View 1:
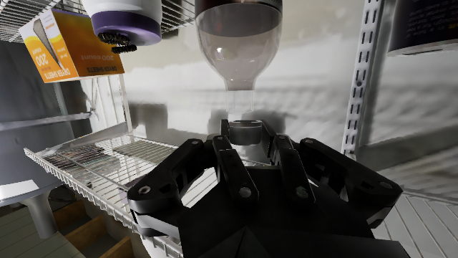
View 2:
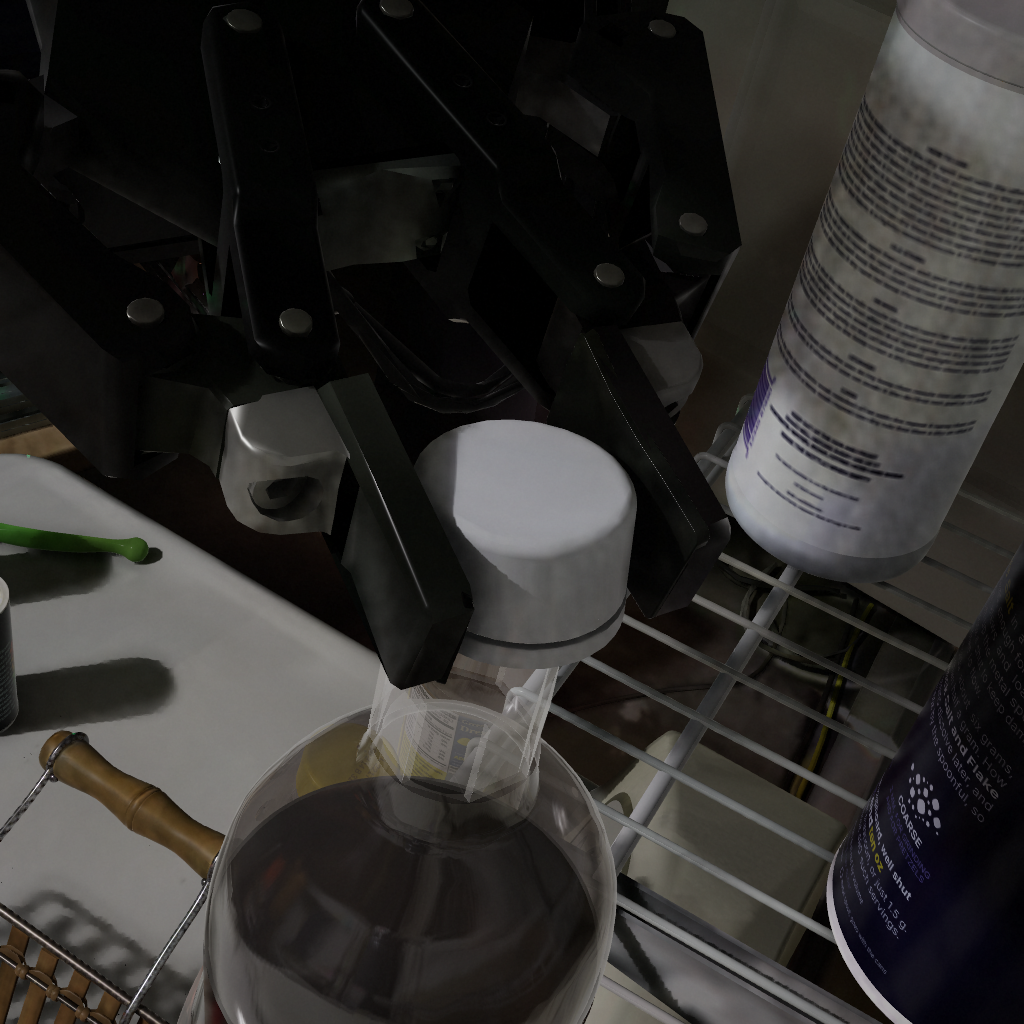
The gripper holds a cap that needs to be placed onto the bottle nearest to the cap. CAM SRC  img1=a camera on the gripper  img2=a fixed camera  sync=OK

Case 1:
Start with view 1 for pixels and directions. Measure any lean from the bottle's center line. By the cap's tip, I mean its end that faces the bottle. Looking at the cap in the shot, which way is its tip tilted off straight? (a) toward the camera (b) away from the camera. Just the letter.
b
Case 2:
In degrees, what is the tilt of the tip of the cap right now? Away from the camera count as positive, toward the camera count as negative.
+7°
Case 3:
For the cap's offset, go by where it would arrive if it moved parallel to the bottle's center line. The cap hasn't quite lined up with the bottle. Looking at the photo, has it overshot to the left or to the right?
It has overshot to the right.
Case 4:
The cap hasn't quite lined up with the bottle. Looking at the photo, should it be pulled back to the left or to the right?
It should be pulled back to the left.
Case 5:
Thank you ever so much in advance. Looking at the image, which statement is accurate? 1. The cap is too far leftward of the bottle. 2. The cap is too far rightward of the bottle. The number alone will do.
2
